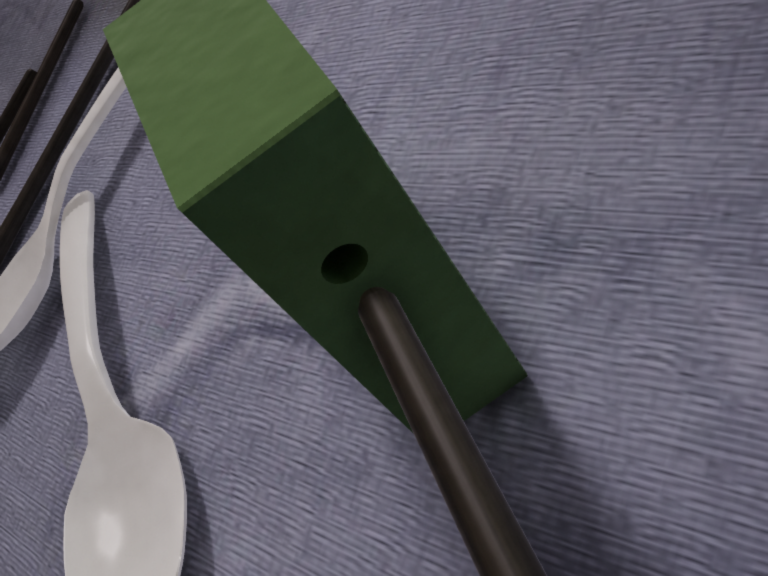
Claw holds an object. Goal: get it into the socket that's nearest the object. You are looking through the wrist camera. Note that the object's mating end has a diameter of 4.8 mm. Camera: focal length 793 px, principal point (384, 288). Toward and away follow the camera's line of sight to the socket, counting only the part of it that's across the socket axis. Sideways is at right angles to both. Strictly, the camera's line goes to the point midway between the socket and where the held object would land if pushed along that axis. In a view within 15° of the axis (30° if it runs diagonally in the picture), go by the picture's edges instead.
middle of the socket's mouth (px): (344, 264)
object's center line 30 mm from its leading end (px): (493, 536)
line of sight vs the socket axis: 45°
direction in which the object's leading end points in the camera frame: [-0.34, -0.64, 0.69]
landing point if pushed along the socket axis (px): (342, 248)

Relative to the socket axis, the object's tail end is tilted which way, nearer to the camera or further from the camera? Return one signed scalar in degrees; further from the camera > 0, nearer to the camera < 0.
-2

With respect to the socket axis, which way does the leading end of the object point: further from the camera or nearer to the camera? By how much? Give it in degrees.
further, 2°

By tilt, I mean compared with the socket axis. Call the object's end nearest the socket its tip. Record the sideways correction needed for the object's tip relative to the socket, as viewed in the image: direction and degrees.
Left, 4°

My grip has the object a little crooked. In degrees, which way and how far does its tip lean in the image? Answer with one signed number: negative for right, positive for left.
-4°

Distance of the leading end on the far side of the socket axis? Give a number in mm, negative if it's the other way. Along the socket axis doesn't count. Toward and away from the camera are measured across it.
-2.5

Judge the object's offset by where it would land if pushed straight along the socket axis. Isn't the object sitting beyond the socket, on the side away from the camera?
No
